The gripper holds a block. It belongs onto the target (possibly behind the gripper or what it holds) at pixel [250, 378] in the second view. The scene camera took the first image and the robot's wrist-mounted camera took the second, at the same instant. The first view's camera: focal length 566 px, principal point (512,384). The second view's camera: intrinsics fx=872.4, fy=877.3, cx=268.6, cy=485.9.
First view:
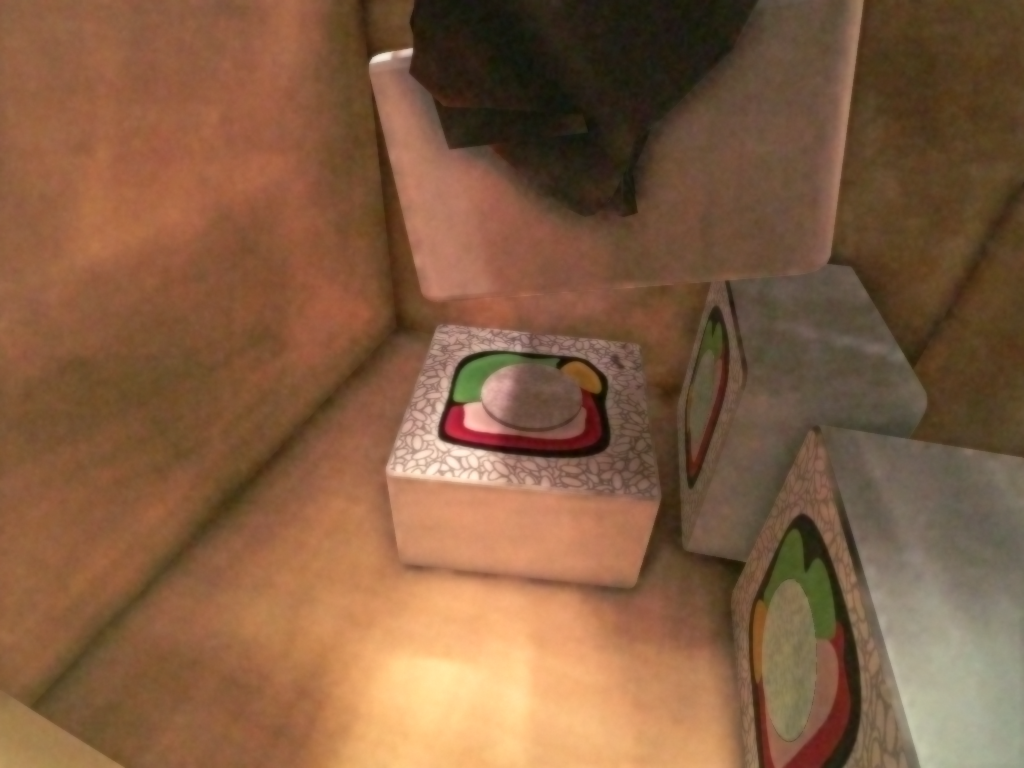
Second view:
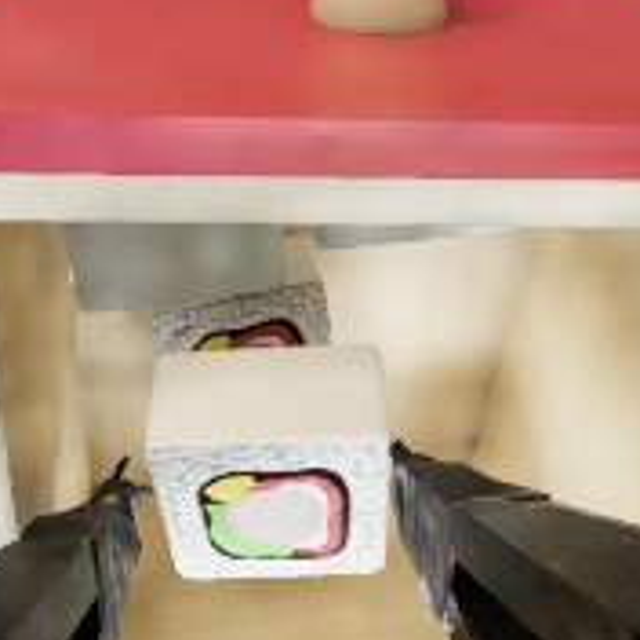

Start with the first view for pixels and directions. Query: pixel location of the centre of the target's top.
(530,392)
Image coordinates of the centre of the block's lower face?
(616,240)
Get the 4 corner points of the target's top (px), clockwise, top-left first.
(436,320), (639,335), (664,494), (382,469)
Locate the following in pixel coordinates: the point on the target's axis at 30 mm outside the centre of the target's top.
(543,200)
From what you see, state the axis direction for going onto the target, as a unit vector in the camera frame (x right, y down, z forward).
[-0.03, 0.78, 0.62]
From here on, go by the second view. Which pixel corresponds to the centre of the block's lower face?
(274,417)
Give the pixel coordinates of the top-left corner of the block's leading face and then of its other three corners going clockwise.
(152,348), (382,336), (376,476), (185,484)
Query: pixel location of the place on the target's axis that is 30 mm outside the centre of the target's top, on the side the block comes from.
(264,469)
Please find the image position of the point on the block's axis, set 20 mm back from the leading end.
(274,510)
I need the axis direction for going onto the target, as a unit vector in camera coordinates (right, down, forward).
[-0.10, -0.65, 0.75]
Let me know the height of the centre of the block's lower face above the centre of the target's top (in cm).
2.73 cm
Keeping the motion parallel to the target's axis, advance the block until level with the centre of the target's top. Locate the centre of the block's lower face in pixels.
(259,338)
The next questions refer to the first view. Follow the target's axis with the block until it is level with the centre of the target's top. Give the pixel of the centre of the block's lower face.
(589,413)
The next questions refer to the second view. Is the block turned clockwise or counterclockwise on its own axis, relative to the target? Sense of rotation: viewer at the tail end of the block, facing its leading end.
Clockwise
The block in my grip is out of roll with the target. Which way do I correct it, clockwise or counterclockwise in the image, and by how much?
Counterclockwise, by 6.4°.
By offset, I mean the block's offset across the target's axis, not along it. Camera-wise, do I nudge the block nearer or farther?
farther
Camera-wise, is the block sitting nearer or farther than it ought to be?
nearer
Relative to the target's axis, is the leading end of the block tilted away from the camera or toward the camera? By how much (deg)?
Toward, 12.3 degrees
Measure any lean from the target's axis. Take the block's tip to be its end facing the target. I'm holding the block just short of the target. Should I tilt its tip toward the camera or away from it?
Away from the camera.
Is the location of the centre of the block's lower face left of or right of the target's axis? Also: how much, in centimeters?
Right, 0.33 cm
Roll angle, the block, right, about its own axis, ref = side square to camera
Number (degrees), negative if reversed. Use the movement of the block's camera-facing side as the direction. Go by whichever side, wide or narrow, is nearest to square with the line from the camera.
-3.6
